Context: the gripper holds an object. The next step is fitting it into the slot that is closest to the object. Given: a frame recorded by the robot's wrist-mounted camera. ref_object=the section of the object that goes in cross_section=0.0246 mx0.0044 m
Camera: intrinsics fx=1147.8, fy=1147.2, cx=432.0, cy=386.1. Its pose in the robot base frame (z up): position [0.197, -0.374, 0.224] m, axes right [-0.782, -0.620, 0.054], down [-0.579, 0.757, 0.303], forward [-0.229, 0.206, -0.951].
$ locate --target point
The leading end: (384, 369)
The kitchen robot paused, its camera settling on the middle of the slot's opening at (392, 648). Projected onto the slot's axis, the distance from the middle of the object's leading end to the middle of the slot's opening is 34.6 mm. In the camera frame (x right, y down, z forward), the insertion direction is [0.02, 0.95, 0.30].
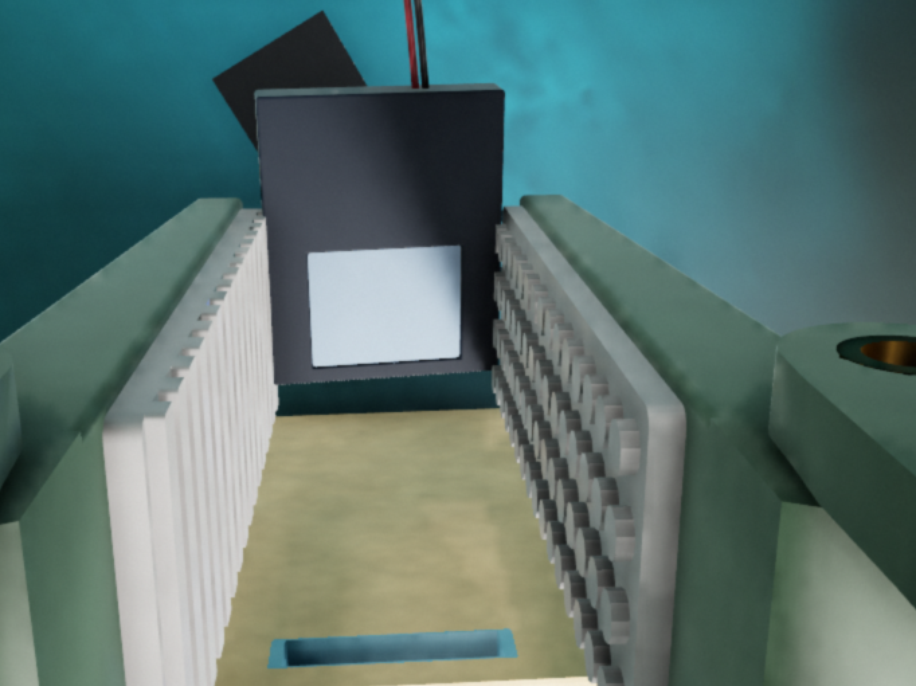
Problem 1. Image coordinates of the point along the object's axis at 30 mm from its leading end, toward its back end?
(379, 93)
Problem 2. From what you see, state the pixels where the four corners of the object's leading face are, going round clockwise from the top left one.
(271, 369), (489, 354), (497, 370), (273, 385)
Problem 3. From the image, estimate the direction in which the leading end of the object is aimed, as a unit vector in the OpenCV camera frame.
[0.00, 0.91, 0.41]
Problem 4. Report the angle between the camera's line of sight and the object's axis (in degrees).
66.6°
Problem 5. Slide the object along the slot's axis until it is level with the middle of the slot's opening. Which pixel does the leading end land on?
(394, 646)
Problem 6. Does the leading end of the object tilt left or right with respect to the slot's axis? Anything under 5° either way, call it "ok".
ok
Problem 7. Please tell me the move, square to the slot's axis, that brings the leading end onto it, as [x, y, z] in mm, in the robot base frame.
[0.1, 0.1, 0.4]
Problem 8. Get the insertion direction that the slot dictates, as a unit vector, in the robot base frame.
[-0.64, 0.77, 0.00]
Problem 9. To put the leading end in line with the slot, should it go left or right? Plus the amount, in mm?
Left, 0.2 mm
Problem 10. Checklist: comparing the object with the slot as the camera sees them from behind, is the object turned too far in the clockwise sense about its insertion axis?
No
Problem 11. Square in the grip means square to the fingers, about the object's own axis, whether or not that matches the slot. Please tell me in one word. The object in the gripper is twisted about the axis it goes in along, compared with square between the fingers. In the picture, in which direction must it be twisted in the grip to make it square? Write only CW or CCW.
CW
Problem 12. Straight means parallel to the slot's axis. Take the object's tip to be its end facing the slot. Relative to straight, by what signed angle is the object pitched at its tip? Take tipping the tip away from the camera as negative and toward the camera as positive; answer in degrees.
-6.6°
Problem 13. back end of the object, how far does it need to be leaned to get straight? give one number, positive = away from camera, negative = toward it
+6.6°
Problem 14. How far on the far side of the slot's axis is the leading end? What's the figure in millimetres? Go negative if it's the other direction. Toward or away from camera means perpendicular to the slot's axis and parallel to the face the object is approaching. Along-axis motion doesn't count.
0.4
